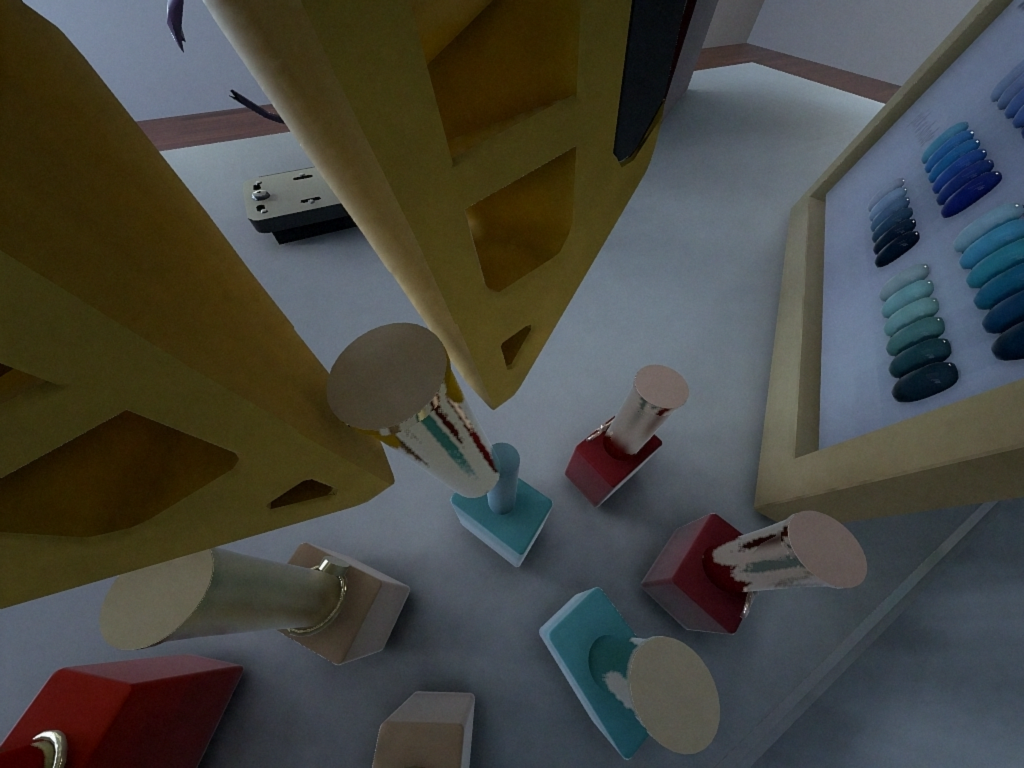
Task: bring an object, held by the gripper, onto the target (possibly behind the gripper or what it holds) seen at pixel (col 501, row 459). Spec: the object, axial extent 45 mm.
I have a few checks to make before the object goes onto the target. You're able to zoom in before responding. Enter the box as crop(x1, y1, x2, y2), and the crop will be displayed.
crop(380, 410, 550, 580)
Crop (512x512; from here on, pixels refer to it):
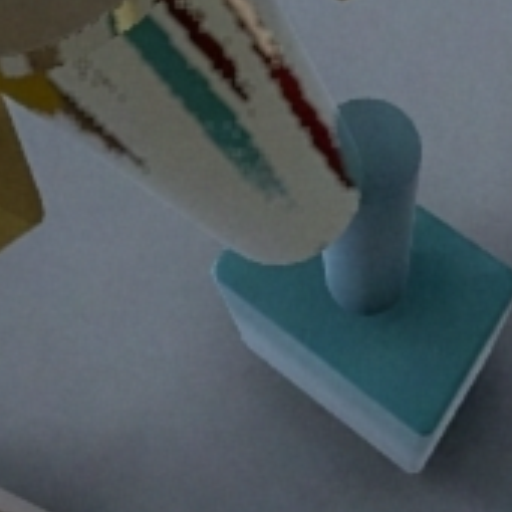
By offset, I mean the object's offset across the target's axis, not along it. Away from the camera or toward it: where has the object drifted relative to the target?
Toward it
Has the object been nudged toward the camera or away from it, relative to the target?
Toward it
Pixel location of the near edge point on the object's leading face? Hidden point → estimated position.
(291, 264)
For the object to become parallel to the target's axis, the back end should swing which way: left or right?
right
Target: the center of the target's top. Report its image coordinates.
(365, 149)
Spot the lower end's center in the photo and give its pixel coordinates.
(284, 181)
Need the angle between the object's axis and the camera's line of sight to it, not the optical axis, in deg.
20°
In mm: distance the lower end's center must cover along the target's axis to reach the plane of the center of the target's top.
3.1 mm
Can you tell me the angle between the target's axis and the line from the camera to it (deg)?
21°
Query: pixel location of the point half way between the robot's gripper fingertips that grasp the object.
(173, 66)
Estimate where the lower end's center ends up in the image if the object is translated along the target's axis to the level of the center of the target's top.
(287, 195)
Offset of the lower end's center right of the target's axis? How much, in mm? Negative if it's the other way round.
-6.7
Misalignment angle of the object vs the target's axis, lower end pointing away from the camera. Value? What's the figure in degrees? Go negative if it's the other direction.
4
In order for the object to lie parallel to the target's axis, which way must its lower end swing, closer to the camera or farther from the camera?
closer
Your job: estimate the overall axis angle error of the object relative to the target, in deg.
10°
